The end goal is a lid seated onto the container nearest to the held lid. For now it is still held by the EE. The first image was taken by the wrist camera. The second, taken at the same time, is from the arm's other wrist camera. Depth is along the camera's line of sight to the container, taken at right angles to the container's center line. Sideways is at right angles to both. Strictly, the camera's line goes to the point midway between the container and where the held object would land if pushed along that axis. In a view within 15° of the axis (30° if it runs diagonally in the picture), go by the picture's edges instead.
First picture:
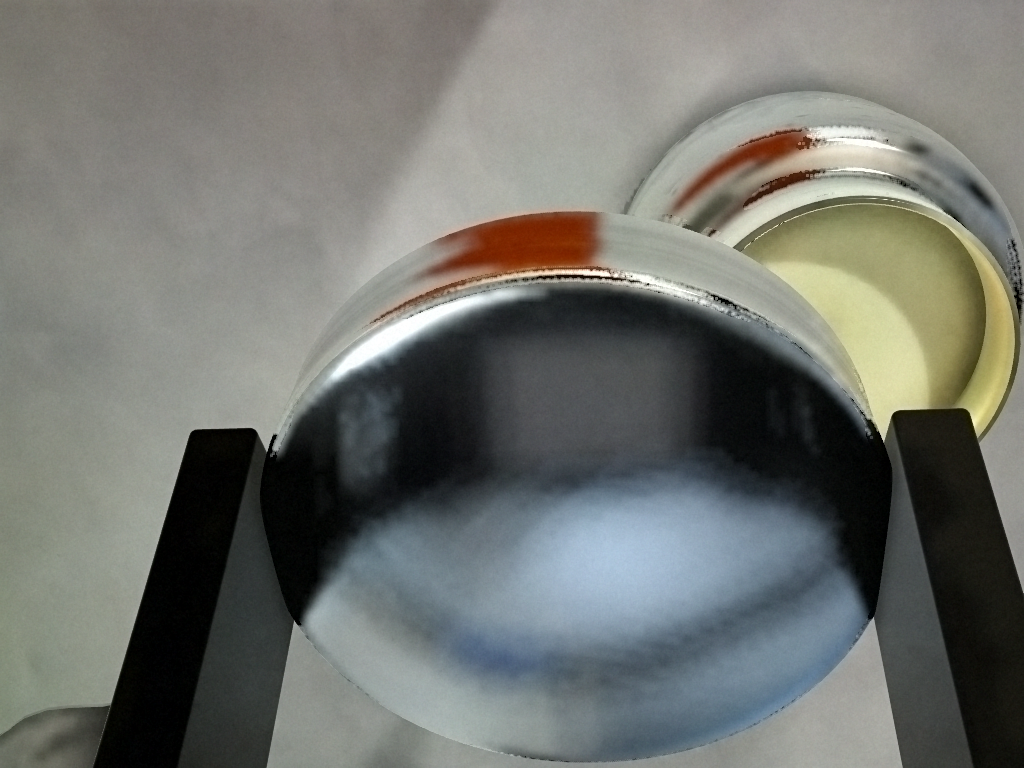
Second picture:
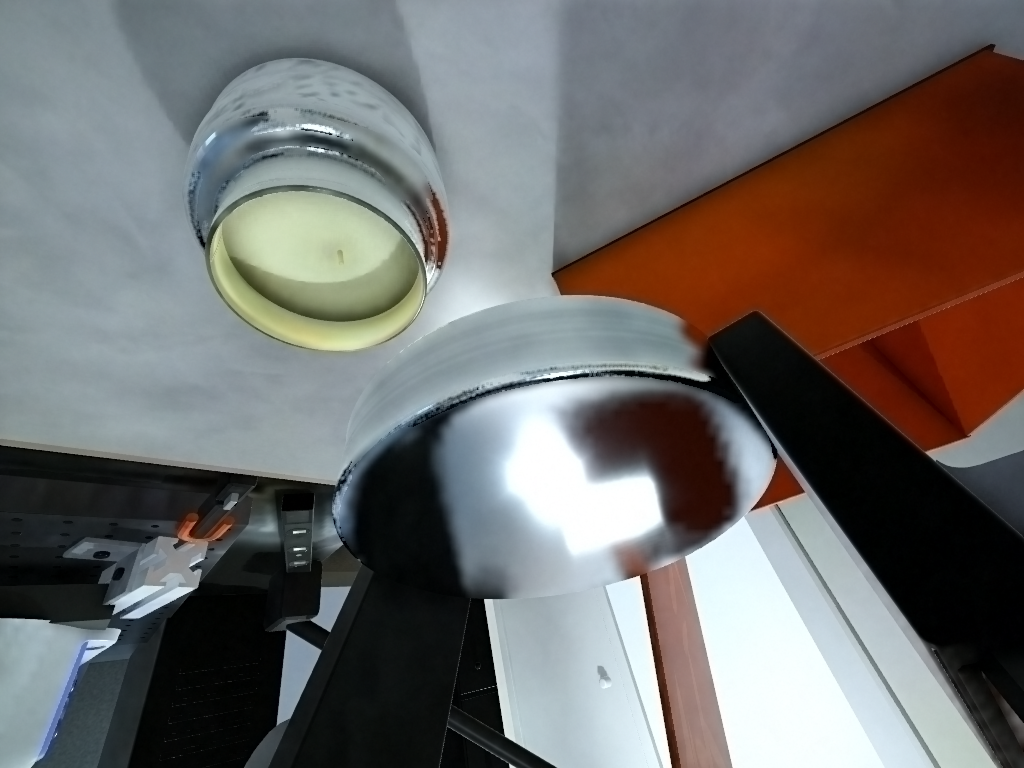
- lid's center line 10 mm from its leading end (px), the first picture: (572, 539)
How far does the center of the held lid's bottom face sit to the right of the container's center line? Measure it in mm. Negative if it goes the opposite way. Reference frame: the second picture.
42.9
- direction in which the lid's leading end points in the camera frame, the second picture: [-0.10, -0.70, 0.71]
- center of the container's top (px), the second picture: (326, 285)
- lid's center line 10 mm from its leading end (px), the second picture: (554, 507)
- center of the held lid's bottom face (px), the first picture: (574, 479)
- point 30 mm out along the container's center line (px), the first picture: (891, 431)
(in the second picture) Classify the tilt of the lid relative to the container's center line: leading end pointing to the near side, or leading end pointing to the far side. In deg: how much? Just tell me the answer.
far side, 7.5°
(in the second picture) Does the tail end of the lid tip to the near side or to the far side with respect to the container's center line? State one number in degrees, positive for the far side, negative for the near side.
-7.5
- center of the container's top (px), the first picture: (847, 361)
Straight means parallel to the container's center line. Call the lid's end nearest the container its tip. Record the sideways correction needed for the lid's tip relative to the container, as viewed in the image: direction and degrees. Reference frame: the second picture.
Left, 7.2°
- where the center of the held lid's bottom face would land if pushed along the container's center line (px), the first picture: (583, 285)
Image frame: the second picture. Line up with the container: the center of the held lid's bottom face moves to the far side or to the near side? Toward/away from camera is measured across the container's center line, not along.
far side
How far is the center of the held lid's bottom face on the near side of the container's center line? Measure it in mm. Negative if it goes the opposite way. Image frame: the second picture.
22.5
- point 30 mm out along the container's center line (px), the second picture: (319, 361)
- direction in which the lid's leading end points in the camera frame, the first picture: [0.07, -0.53, 0.84]
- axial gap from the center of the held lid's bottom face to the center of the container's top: 74.5 mm
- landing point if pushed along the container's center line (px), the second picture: (476, 218)
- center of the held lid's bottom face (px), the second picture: (544, 454)
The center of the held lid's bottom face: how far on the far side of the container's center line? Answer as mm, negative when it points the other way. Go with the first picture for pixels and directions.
-28.7
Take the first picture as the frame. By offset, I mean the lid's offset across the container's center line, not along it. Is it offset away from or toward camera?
Toward
